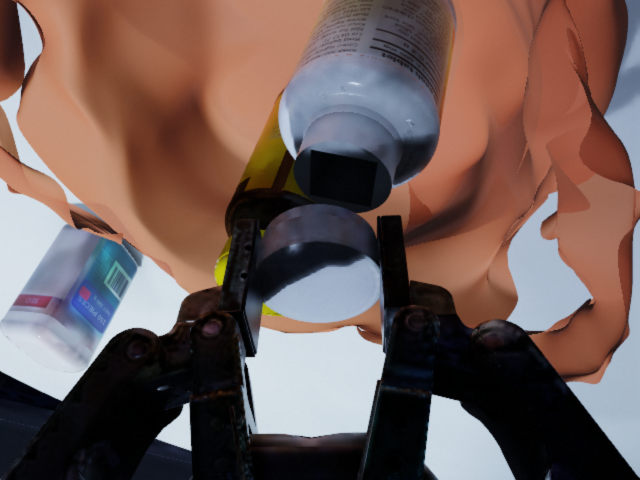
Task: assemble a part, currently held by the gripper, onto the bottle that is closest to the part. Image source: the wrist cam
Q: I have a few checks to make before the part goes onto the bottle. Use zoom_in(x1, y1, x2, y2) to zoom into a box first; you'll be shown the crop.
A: zoom_in(200, 140, 470, 410)
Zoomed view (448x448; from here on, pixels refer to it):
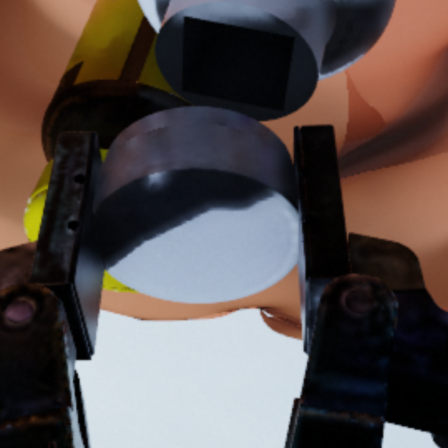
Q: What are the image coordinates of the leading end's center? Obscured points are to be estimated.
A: (198, 174)
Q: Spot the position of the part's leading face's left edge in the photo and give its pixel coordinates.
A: (104, 161)
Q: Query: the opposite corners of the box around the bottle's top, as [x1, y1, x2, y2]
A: [154, 1, 318, 122]
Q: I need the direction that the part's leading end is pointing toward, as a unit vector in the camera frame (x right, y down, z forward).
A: [0.02, -0.73, 0.68]
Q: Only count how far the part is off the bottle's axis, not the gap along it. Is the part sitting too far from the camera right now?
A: Yes
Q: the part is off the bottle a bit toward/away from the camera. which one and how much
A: away, 13.5 mm
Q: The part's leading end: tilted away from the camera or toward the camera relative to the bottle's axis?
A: away
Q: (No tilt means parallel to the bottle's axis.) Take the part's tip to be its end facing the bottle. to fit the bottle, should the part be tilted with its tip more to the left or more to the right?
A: right
